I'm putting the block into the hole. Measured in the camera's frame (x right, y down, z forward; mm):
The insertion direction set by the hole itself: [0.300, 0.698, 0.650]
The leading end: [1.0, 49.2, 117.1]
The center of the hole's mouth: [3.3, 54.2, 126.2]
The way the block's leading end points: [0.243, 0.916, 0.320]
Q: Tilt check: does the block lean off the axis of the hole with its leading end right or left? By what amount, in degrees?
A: 2° left

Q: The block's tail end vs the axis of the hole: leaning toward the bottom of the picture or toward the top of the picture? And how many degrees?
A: 23° up

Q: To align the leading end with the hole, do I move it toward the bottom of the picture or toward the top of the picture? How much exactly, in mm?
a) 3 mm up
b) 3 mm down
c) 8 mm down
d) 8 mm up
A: a

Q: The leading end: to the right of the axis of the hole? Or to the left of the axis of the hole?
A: Right
